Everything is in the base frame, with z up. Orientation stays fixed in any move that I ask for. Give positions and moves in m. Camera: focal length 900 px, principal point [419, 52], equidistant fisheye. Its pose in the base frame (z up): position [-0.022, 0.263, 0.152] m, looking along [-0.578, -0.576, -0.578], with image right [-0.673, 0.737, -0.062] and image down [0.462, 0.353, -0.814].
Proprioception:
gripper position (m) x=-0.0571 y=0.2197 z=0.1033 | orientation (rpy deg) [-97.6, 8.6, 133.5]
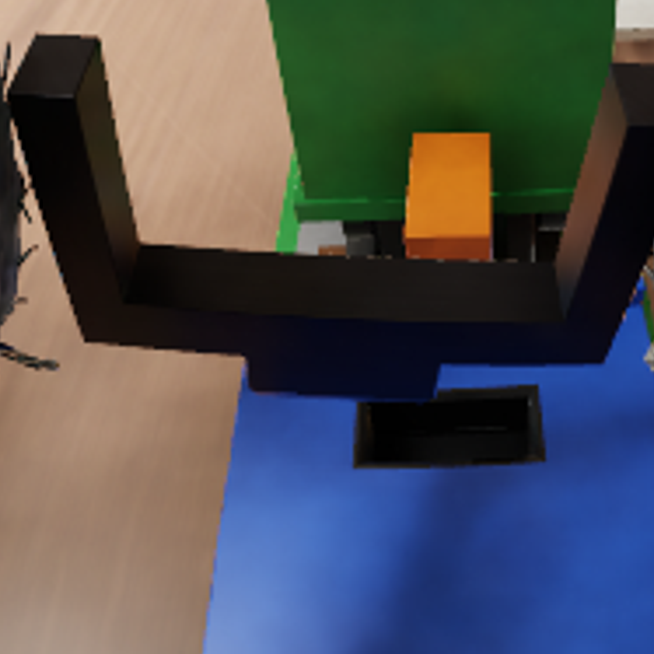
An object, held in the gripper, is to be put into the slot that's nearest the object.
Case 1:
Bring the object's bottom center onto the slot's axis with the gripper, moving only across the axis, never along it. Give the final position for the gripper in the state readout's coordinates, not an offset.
x=-0.0671 y=0.2256 z=0.1033
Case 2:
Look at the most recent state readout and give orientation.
[-97.6, 8.6, 133.5]
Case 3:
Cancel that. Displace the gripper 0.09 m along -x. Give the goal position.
x=-0.1471 y=0.2197 z=0.1033
